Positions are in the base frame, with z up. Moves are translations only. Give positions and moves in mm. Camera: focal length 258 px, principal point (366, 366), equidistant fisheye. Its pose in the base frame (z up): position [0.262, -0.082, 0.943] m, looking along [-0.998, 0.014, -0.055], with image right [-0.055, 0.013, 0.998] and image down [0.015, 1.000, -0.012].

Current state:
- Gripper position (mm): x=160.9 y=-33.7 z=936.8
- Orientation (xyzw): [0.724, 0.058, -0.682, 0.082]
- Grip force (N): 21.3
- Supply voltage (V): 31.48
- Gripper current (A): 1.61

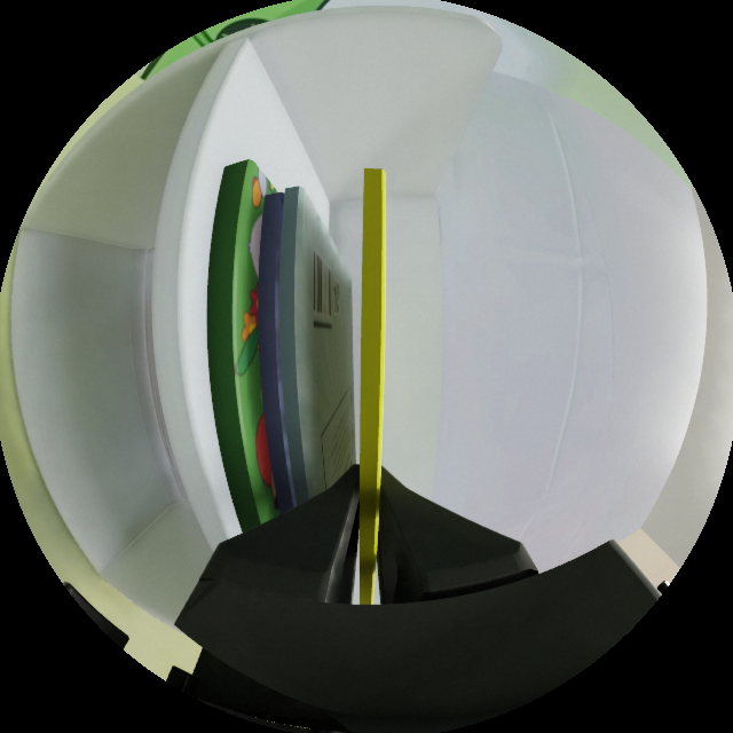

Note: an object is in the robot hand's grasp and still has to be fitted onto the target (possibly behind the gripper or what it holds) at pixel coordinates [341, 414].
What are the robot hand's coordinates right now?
x=160.9 y=-33.7 z=936.8

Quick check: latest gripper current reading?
1.61 A

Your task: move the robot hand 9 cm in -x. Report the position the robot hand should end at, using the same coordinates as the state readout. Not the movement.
x=70.9 y=-33.7 z=936.8
